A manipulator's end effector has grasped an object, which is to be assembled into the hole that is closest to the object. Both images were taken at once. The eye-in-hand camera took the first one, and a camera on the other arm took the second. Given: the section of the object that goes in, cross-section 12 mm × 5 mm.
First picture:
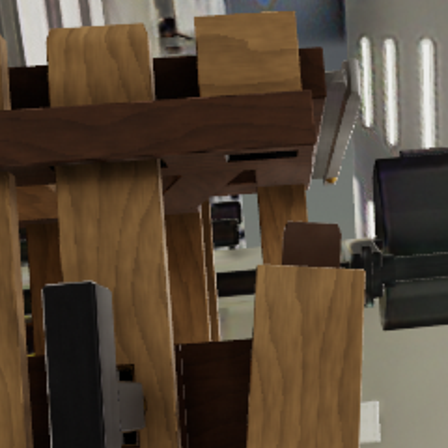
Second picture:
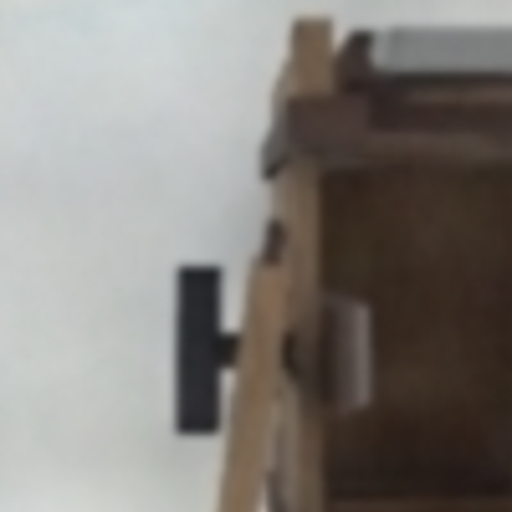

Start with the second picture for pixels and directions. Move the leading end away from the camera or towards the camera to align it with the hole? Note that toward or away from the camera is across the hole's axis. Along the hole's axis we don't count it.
away
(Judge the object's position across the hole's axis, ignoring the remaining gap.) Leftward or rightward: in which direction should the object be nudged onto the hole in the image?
Rightward
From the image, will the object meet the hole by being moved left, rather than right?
No
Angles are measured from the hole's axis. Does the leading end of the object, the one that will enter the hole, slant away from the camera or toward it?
toward
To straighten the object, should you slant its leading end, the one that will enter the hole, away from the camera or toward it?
away
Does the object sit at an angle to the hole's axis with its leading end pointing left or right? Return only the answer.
right
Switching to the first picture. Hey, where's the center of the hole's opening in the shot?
[261, 156]
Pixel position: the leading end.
[312, 224]
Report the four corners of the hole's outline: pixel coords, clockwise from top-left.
[228, 155], [295, 150], [294, 157], [229, 161]
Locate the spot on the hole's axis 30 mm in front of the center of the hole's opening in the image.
[272, 291]
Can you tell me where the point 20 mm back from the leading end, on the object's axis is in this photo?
[308, 318]
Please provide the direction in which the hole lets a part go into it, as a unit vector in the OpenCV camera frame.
[-0.08, -1.00, 0.05]
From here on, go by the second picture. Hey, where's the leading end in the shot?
[276, 220]
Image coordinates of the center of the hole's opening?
[312, 149]
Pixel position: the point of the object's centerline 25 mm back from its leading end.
[262, 322]
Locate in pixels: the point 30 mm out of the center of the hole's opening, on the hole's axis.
[314, 271]
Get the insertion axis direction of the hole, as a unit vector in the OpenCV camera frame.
[-0.01, -1.00, -0.01]
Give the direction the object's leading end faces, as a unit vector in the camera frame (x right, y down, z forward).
[0.13, -0.98, -0.13]
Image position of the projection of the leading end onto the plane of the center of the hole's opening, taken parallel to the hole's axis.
[275, 146]
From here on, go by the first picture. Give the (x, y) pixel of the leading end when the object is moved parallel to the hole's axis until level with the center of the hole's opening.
[305, 142]
